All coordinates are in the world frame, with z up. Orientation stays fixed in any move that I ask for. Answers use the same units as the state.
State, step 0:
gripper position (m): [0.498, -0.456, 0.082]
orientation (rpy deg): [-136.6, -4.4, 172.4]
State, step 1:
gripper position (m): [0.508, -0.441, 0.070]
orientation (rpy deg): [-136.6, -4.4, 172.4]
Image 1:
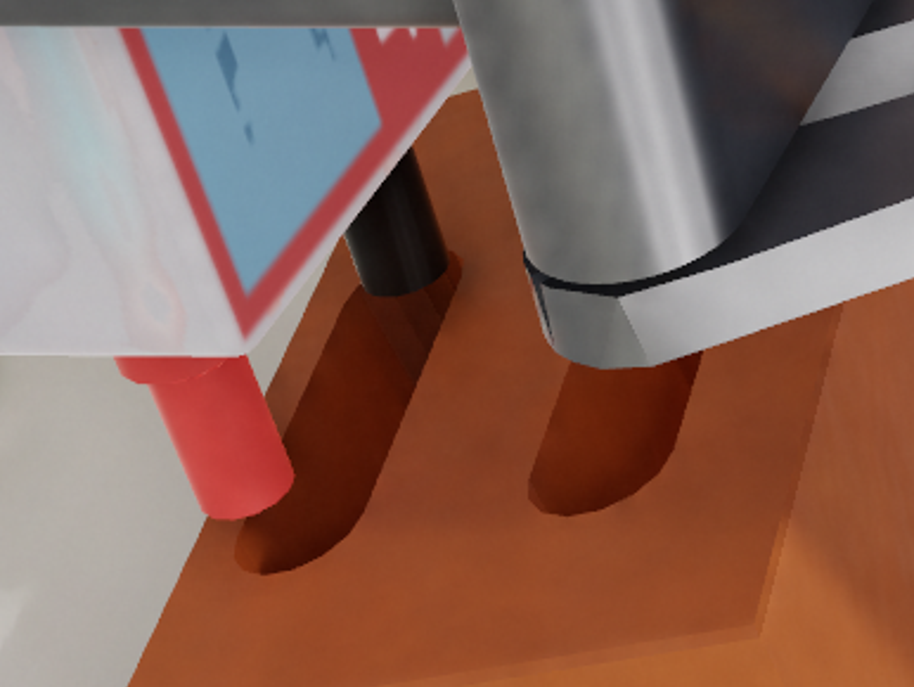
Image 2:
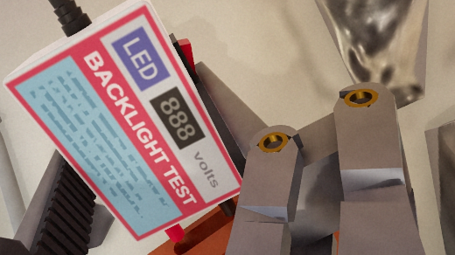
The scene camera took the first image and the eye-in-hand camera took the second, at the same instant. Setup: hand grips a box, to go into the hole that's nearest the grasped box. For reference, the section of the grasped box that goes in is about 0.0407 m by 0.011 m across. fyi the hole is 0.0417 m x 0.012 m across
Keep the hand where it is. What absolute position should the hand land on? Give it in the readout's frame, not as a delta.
[0.508, -0.441, 0.070]
